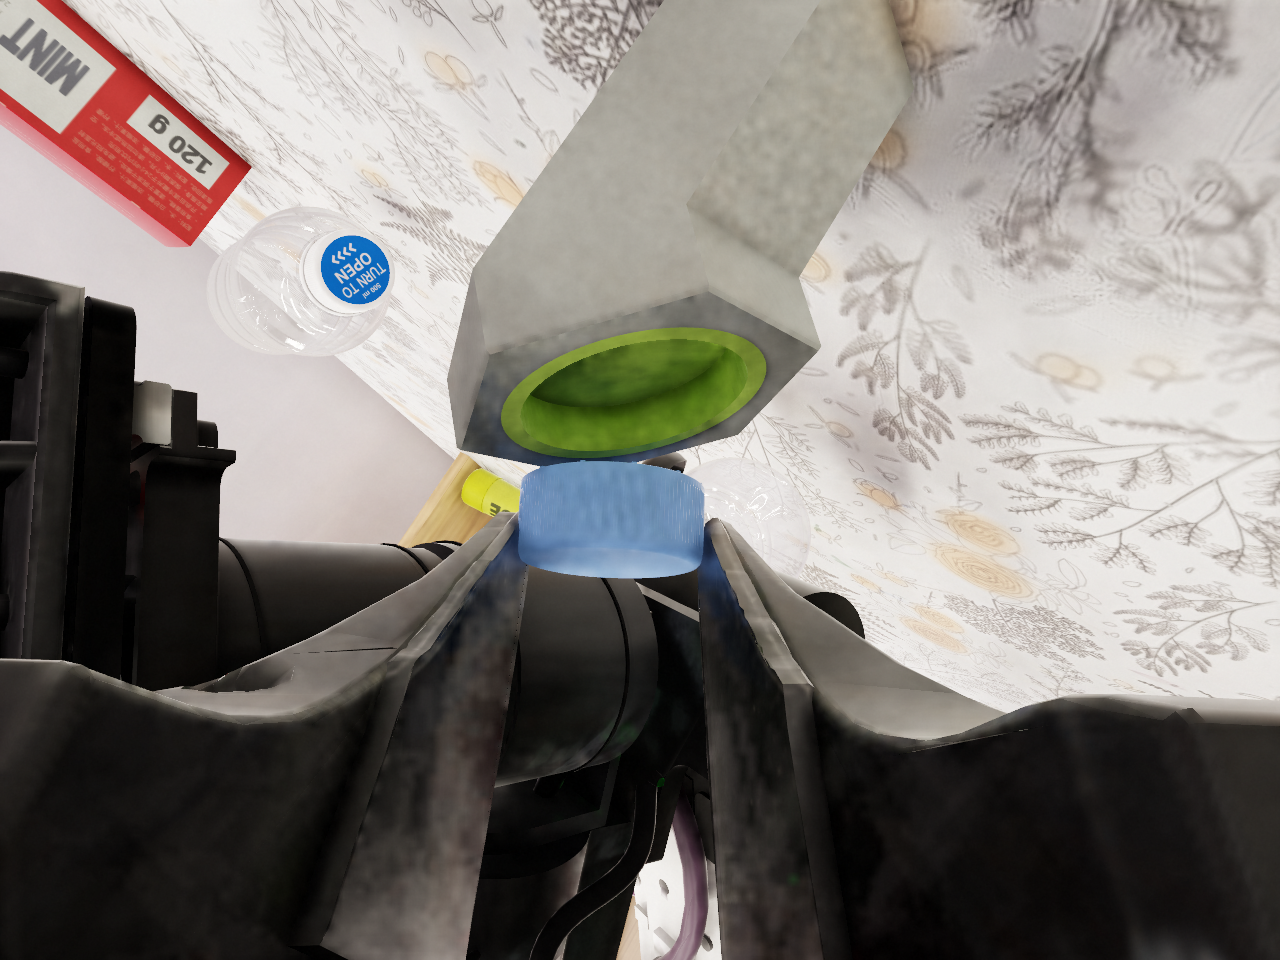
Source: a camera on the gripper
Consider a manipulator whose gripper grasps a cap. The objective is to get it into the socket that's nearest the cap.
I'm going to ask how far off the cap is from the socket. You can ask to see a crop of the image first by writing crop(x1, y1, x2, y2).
crop(320, 160, 790, 630)
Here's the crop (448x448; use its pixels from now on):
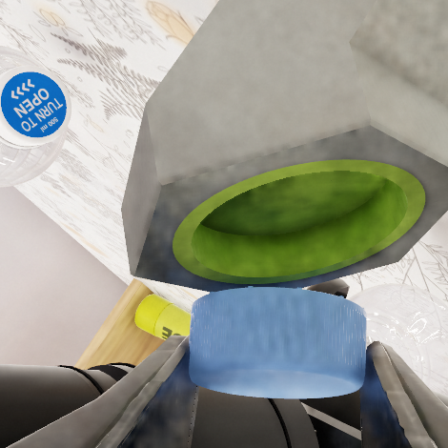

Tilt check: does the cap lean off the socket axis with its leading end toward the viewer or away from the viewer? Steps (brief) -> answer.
Leading end at (279, 311)
10 mm back along its center line: (276, 364)
If it were straight, that would be at (290, 362)
The difference has a component of 1.0 px away from the viewer
At about 1.54 px/mm, that's 1.0 / 1.54 = 0.6 mm
Its back end leans asin(0.6 / 10) = 3° that way, so its leading end points toward the viewer
Final answer: Toward

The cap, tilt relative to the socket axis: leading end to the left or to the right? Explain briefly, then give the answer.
Leading end at (279, 311)
10 mm back along its center line: (276, 364)
If it were straight, that would be at (290, 362)
The difference has a component of 13.6 px to the left
At about 5.48 px/mm, that's 13.6 / 5.48 = 2.5 mm
Its back end leans asin(2.5 / 10) = 14° that way, so its leading end points to the right
Final answer: Right

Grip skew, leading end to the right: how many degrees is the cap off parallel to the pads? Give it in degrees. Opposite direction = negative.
1

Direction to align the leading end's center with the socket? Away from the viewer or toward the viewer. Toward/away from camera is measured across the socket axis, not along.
Toward

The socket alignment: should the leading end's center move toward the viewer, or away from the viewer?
Toward

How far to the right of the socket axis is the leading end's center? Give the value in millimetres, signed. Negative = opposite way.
-6.6

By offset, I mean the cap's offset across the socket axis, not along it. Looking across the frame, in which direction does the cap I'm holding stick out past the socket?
To the left.

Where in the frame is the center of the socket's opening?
(300, 230)

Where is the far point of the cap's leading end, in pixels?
(287, 332)

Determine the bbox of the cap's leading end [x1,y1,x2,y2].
[191, 285, 366, 332]

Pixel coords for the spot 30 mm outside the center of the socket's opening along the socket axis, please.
(342, 410)

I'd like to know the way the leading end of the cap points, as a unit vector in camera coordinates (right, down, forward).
[0.04, -0.96, 0.28]

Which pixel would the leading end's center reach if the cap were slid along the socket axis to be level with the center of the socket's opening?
(275, 291)
